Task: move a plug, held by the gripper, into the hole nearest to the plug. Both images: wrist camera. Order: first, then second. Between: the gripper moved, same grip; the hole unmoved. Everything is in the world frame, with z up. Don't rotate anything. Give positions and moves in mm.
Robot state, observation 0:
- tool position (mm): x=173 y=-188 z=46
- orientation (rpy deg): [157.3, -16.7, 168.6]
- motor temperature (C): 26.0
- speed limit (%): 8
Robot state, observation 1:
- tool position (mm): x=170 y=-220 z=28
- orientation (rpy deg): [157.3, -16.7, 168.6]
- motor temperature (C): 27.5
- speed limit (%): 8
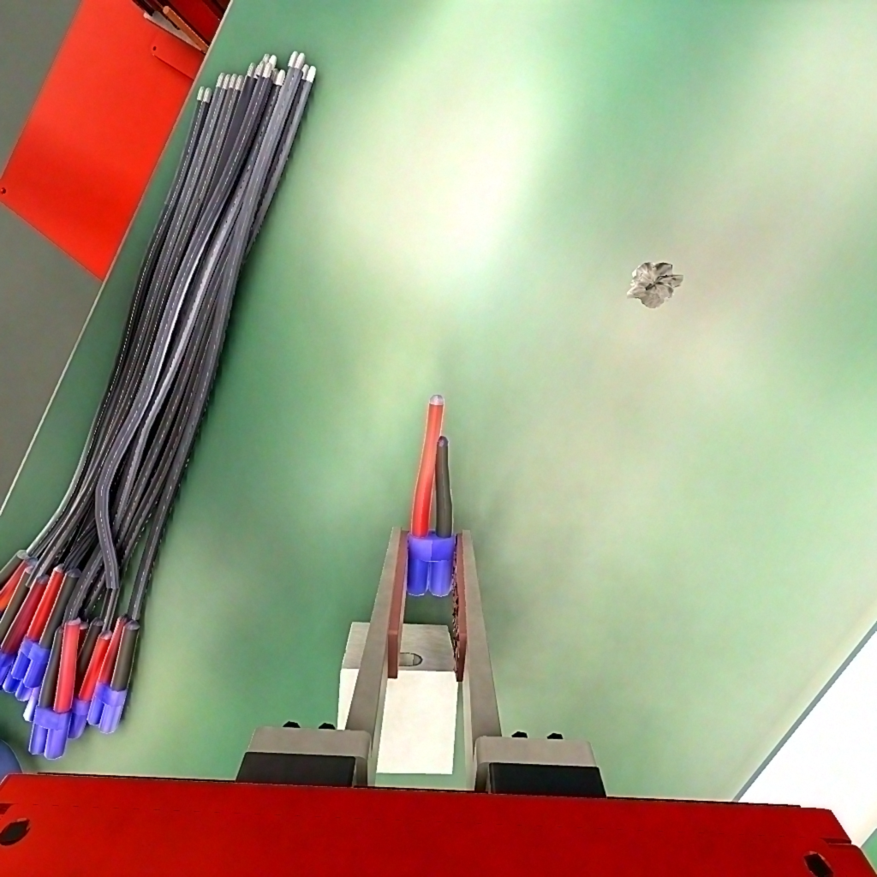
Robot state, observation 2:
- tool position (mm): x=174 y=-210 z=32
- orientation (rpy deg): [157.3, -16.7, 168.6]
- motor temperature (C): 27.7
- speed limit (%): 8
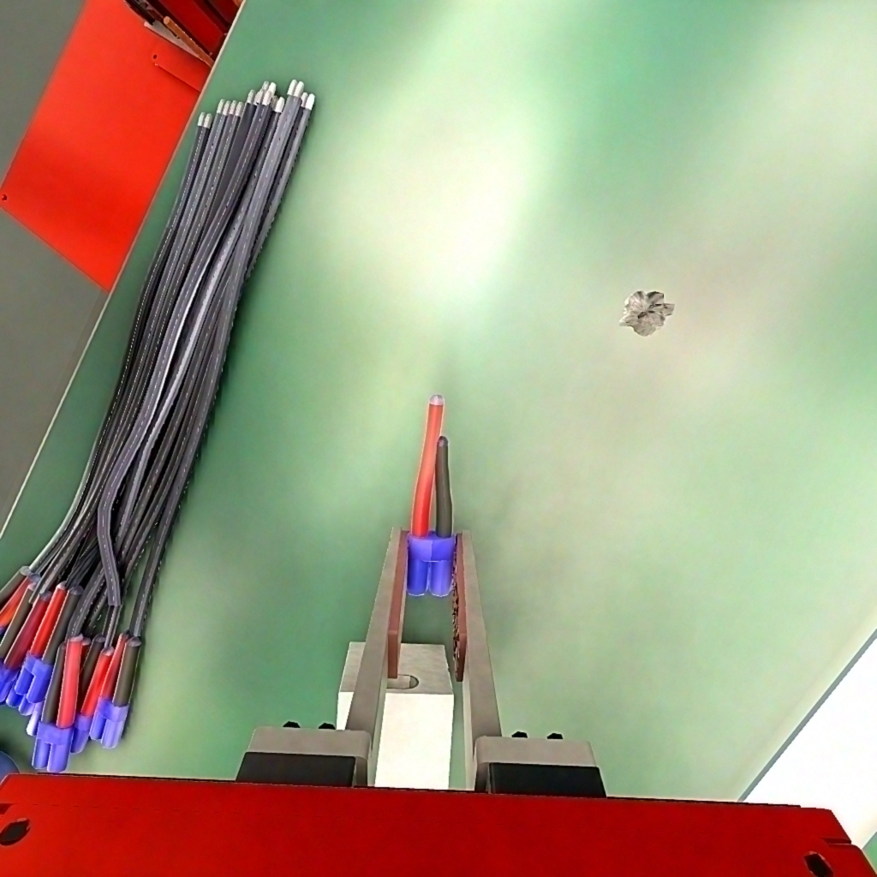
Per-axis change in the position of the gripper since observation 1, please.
x=4 y=10 z=4
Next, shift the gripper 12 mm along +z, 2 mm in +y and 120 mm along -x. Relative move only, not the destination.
x=-120 y=2 z=12
